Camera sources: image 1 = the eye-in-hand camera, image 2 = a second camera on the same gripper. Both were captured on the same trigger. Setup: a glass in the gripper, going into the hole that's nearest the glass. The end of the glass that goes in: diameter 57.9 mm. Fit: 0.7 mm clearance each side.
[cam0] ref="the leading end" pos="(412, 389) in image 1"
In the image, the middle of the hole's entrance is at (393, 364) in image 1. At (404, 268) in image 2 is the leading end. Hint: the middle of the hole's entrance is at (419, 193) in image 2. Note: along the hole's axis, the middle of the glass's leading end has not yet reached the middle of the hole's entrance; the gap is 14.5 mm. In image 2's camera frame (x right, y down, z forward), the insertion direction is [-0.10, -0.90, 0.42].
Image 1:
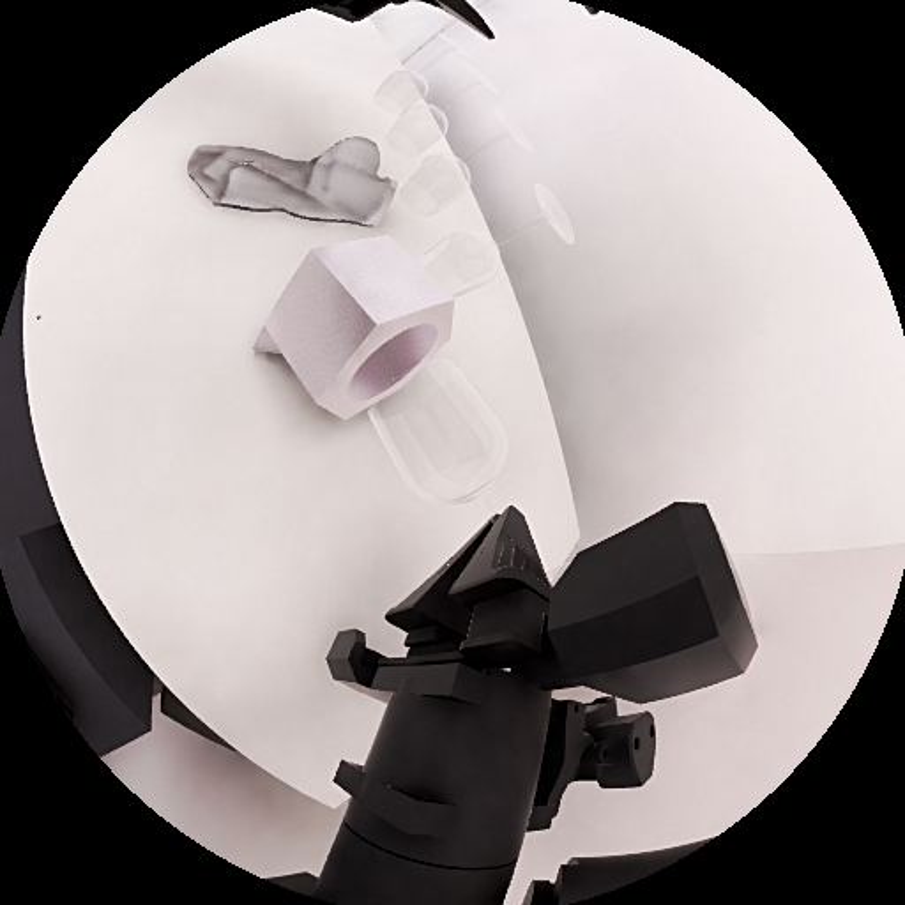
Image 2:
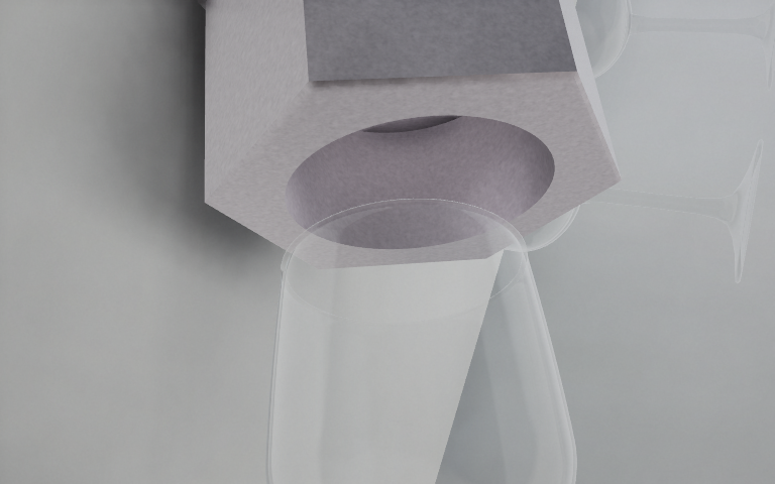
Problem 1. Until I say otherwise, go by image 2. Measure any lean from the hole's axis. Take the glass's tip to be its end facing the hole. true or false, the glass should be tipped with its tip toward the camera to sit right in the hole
true
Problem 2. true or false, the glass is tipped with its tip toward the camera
false
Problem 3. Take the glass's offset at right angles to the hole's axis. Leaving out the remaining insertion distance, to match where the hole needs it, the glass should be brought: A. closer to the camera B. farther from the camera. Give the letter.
A
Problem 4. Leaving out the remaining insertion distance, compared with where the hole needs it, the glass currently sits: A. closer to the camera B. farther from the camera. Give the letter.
B
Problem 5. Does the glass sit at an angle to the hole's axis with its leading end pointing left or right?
right
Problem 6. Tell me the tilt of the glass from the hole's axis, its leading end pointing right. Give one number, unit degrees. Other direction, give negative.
2
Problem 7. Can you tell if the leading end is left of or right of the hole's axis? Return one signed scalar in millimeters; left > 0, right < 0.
5.5
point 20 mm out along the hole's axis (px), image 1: (416, 393)
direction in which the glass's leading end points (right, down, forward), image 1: [-0.54, -0.83, 0.12]
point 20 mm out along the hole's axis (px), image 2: (431, 276)
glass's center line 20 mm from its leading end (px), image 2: (410, 351)
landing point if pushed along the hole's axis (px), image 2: (397, 210)
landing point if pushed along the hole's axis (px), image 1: (395, 369)
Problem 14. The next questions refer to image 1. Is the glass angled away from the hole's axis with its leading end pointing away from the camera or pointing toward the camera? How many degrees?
away, 6°
